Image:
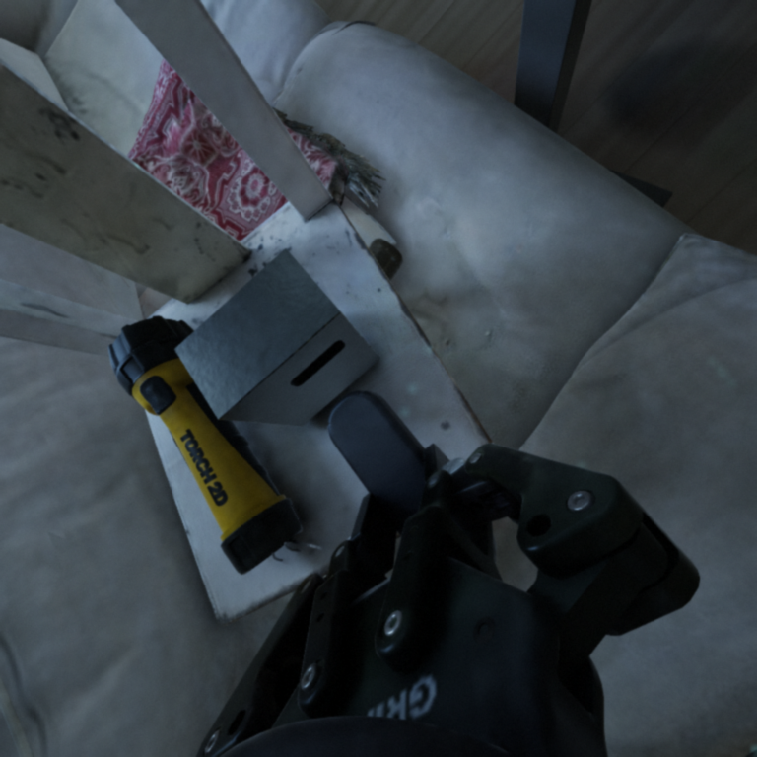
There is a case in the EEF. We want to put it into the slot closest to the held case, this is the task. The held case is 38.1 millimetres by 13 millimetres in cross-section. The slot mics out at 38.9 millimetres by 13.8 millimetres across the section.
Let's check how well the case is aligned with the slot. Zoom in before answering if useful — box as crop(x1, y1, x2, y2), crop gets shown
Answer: crop(230, 290, 480, 540)
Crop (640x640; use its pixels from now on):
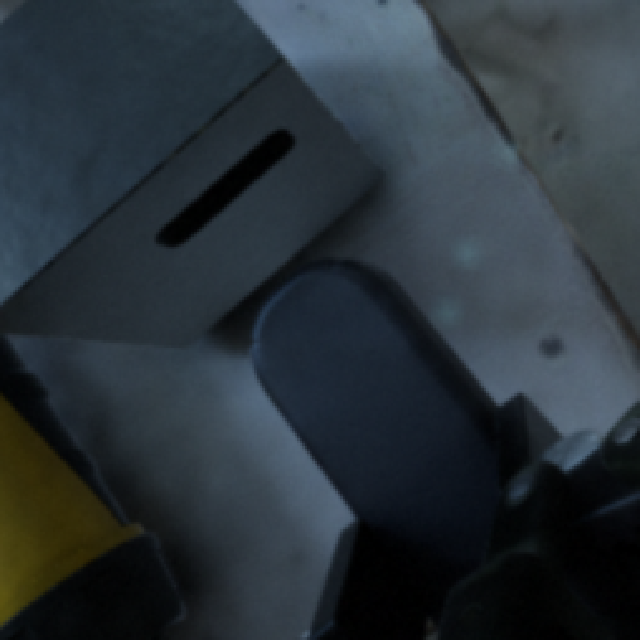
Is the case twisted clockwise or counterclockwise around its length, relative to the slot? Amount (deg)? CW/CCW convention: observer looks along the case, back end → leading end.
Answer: counterclockwise, 14°
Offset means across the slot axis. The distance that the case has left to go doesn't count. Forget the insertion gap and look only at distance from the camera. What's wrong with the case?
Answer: Too far from the camera.
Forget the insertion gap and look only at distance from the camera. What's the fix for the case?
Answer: Move it toward the camera.
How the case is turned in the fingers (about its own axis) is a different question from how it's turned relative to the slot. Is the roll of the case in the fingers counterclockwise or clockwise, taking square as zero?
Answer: counterclockwise
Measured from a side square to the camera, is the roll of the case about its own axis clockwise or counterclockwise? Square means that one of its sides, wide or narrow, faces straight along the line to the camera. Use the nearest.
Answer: counterclockwise
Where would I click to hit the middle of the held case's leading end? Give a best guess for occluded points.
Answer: (287, 282)
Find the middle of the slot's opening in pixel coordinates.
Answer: (226, 189)
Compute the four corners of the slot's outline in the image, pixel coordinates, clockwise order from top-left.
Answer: (148, 240), (280, 124), (300, 142), (176, 250)
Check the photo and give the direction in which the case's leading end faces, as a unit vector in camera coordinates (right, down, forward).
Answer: [-0.61, -0.74, 0.26]
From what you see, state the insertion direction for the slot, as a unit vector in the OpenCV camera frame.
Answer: [-0.62, -0.74, 0.28]
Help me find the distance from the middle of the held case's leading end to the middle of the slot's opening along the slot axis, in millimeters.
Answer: 25.0 mm
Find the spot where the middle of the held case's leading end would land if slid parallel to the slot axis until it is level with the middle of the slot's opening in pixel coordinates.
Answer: (223, 200)
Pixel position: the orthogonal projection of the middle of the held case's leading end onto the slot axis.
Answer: (291, 272)
